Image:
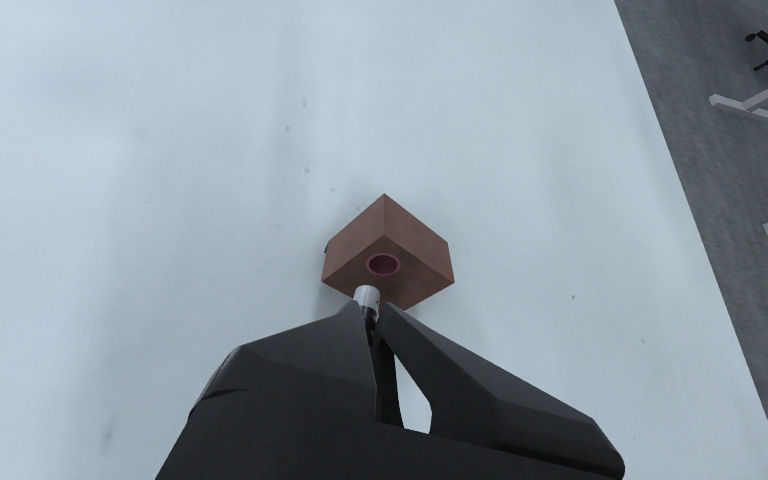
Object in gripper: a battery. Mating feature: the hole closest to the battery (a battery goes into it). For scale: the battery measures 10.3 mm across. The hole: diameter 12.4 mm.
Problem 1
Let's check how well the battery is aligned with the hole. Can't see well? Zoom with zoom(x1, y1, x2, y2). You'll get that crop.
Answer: zoom(320, 230, 430, 340)
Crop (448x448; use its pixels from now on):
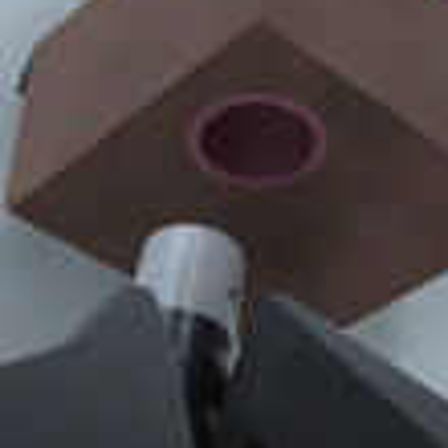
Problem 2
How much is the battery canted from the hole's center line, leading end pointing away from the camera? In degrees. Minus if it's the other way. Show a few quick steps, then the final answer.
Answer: Leading end at (196, 249)
10 mm back along its center line: (180, 334)
If it were straight, that would be at (190, 335)
The difference has a component of 0.4 px nearer to the camera
At about 5.94 px/mm, that's 0.4 / 5.94 = 0.1 mm
Its back end leans asin(0.1 / 10) = 1° that way, so its leading end points further from the camera
Answer: 1
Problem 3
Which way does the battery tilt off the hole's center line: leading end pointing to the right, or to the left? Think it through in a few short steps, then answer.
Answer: Leading end at (196, 249)
10 mm back along its center line: (180, 334)
If it were straight, that would be at (190, 335)
The difference has a component of 10.8 px to the left
At about 10.64 px/mm, that's 10.8 / 10.64 = 1.0 mm
Its back end leans asin(1.0 / 10) = 6° that way, so its leading end points to the right
Answer: right
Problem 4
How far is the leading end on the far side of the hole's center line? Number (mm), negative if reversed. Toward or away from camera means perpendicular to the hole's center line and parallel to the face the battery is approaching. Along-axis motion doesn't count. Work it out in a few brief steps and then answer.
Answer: Leading end at (196, 249), hole at (257, 142)
Gap along the axis ≈ 13.1 mm
Pushed straight in, it lands at (202, 149)
Its miss has a component of 9.4 px further from the camera
Scale that way ≈ 6.2 px/mm
Offset = 9.4 / 6.2 = 1.5 mm
Answer: 1.5
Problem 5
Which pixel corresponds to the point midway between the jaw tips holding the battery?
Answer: (183, 351)
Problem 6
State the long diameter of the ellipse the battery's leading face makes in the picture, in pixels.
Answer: 103
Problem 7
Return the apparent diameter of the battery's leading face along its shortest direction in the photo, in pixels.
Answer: 62
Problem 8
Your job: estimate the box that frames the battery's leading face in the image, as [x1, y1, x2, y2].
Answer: [145, 216, 247, 280]
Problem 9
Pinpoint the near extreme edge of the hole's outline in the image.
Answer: (260, 102)
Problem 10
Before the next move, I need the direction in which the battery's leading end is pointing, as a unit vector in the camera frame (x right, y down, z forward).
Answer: [0.11, -0.69, 0.72]
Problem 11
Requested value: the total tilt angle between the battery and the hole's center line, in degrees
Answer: 6
